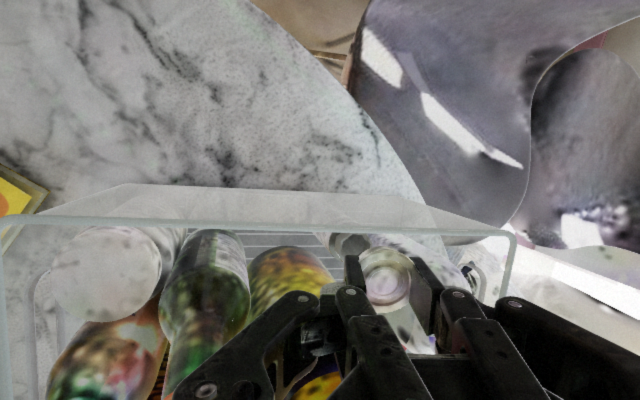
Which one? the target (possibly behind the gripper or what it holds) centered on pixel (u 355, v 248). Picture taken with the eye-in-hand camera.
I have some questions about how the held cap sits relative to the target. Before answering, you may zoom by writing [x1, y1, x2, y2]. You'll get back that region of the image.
[320, 210, 420, 310]
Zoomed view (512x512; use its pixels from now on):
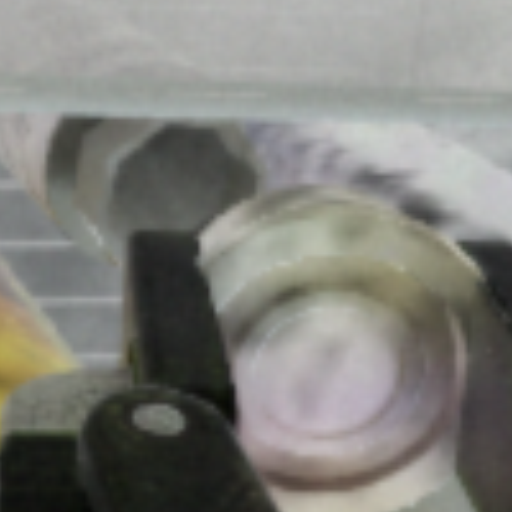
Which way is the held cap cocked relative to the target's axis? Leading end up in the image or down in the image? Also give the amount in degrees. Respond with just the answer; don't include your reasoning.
up, 7.6°
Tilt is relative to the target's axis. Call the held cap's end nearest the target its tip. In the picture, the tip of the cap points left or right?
right
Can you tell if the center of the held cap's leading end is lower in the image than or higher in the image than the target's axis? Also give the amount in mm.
higher, 0.9 mm
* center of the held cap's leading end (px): [305, 306]
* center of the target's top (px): [183, 199]
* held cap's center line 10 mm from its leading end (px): [323, 360]
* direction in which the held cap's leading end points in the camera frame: [0.00, -0.32, 0.95]
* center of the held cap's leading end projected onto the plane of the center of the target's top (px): [178, 193]
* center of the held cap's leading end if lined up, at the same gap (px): [310, 313]
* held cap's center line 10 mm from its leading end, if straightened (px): [350, 346]
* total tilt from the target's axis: 17.3°
